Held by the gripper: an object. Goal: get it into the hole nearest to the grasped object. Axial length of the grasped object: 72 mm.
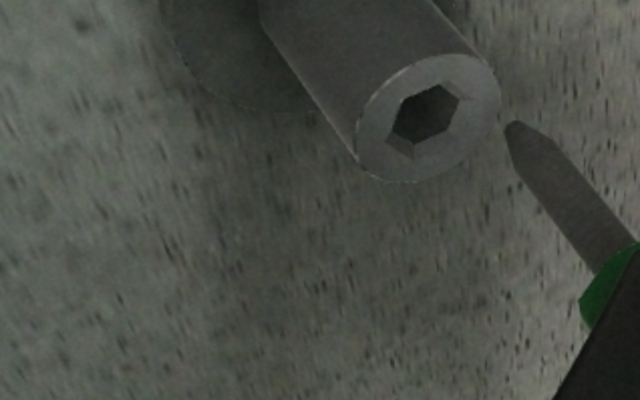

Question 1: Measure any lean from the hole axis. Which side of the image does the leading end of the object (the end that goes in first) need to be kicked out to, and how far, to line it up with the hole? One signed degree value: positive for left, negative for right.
2°
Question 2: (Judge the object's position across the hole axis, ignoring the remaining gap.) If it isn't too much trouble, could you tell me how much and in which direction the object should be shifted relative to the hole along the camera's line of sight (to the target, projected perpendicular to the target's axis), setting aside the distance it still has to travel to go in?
7.0 mm toward the camera
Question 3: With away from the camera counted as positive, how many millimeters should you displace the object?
-7.0 mm
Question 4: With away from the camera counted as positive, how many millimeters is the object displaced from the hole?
7.0 mm
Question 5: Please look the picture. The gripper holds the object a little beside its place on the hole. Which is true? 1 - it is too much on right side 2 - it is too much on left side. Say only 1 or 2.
1
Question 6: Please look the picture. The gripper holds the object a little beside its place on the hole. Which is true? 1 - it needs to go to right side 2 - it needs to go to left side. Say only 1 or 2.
2
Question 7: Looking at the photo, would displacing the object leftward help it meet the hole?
Yes
